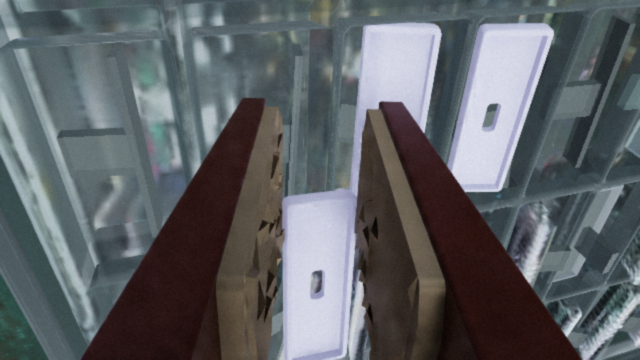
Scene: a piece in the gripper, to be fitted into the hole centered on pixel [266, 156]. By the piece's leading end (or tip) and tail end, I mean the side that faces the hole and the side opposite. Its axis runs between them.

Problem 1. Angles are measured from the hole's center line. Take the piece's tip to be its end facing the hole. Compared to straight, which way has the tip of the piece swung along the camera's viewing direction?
Away from the camera
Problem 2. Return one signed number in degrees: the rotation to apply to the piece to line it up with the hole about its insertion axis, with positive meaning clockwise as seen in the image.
-2.6
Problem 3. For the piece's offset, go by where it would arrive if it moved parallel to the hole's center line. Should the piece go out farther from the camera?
No
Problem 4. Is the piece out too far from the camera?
Yes
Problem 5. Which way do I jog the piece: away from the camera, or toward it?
toward
